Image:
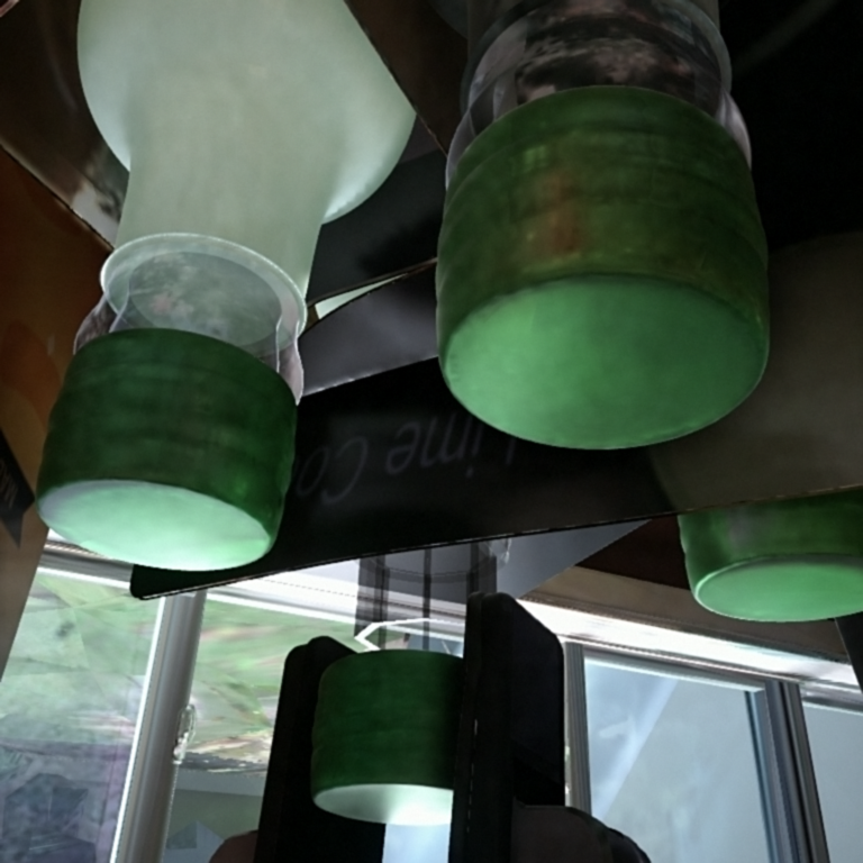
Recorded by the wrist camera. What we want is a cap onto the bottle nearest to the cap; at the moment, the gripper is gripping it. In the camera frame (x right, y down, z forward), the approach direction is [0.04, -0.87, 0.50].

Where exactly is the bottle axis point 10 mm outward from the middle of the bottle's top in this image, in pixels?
[422, 709]
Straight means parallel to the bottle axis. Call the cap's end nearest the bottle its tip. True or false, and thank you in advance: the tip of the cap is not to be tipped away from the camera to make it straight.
True
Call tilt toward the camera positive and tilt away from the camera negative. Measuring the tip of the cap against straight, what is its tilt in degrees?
-6°
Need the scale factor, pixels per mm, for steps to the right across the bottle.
6.7
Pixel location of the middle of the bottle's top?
[425, 640]
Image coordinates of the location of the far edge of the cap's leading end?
[408, 708]
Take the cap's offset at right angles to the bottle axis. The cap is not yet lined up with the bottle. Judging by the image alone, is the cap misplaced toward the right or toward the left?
Toward the left
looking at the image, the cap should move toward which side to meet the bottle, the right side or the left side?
the right side
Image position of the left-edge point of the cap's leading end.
[320, 675]
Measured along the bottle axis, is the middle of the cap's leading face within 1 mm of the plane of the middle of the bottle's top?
no
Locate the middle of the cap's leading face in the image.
[409, 679]
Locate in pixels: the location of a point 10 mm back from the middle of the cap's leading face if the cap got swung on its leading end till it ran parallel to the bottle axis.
[405, 751]
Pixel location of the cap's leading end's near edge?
[410, 644]
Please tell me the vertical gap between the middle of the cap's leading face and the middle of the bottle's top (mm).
5.6
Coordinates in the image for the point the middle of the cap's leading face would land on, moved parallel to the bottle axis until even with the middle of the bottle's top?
[411, 640]
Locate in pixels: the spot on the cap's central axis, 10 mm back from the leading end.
[405, 749]
